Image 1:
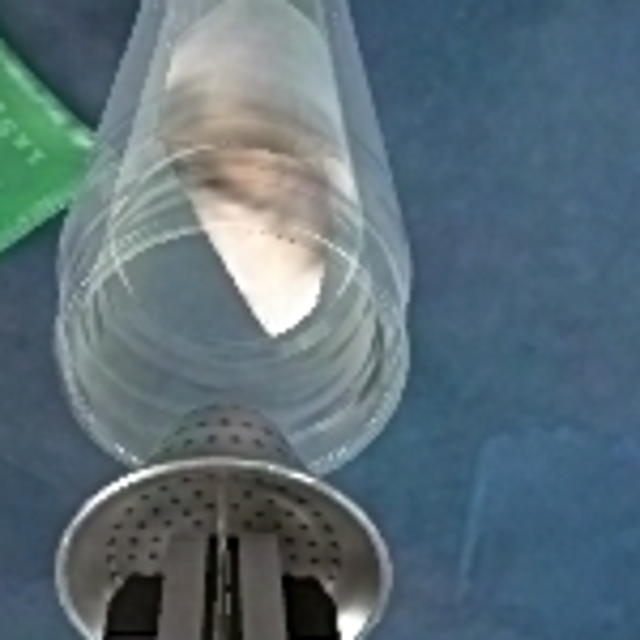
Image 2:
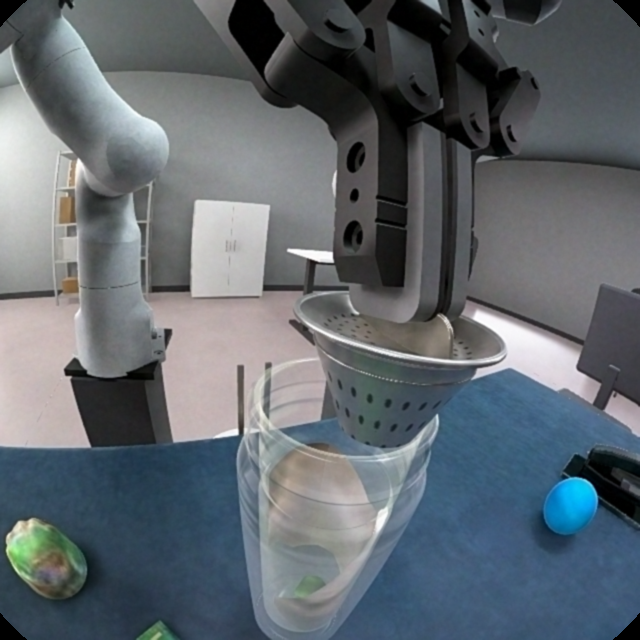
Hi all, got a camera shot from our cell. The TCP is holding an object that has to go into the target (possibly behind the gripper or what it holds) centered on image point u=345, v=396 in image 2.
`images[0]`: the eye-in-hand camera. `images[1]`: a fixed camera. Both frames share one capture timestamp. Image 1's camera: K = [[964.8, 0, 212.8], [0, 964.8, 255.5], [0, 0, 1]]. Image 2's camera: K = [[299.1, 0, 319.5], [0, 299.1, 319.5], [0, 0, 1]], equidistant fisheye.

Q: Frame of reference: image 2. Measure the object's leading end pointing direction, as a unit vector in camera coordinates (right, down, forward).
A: [-0.13, 0.95, 0.28]
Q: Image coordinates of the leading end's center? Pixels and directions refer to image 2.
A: (377,422)
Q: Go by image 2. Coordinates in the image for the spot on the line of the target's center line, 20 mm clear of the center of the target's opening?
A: (357,330)
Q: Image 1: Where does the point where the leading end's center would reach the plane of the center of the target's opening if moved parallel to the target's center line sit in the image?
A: (225,444)
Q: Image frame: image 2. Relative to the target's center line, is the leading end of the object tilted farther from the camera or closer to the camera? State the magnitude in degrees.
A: Closer, 1 degree
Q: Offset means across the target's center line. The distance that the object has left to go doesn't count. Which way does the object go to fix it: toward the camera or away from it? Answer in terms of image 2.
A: Away from the camera, 12.2 mm.
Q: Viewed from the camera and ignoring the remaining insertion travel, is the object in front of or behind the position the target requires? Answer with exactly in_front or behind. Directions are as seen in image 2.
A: in_front
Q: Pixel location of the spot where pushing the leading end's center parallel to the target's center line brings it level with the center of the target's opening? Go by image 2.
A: (375,427)
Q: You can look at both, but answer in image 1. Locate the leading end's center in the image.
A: (224,451)
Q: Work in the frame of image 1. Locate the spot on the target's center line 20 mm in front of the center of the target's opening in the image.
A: (225,457)
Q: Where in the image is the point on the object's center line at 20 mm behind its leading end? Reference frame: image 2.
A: (396,347)
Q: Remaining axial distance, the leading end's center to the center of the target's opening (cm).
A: 0.18 cm
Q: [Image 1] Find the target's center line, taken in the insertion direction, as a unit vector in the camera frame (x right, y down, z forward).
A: [0.04, -0.51, 0.86]
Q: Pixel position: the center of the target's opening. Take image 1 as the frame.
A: (229,368)
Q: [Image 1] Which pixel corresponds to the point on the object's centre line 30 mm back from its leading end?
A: (222,602)
